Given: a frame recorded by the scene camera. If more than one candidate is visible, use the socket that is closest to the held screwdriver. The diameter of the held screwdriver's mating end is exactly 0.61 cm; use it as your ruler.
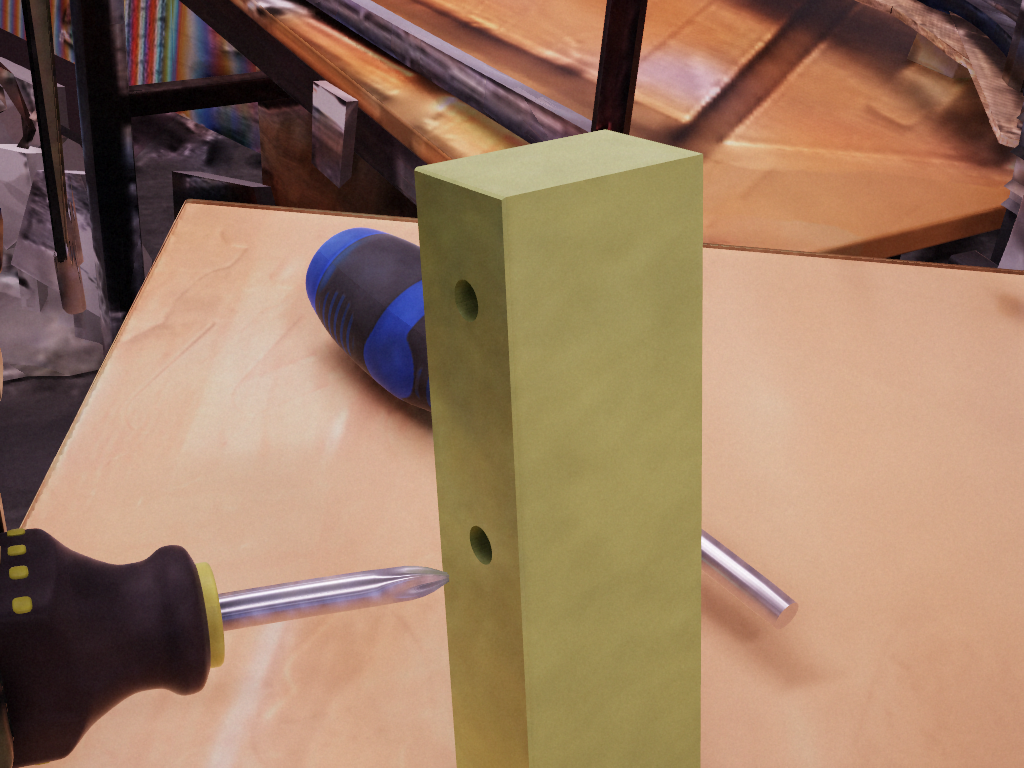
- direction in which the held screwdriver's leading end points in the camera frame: [0.94, -0.11, 0.32]
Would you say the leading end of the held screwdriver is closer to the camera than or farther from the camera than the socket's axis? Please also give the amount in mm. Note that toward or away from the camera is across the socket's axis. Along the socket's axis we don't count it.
farther, 3.2 mm
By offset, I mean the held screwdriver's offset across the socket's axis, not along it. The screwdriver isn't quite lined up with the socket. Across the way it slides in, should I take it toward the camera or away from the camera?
toward
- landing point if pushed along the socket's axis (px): (478, 565)
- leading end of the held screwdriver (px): (448, 576)
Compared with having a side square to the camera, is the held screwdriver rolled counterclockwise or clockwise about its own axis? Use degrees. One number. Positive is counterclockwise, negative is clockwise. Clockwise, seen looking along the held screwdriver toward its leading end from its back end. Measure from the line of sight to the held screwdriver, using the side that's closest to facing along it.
-25.7
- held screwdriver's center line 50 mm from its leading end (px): (144, 624)
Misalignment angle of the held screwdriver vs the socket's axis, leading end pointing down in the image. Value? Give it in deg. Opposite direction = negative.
11.0
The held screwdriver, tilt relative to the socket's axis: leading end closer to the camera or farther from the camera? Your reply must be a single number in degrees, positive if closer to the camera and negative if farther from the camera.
10.6
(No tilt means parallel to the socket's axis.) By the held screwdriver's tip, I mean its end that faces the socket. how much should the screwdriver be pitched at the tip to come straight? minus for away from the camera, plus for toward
-10.6°
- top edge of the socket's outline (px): (473, 525)
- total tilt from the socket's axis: 15.2 degrees
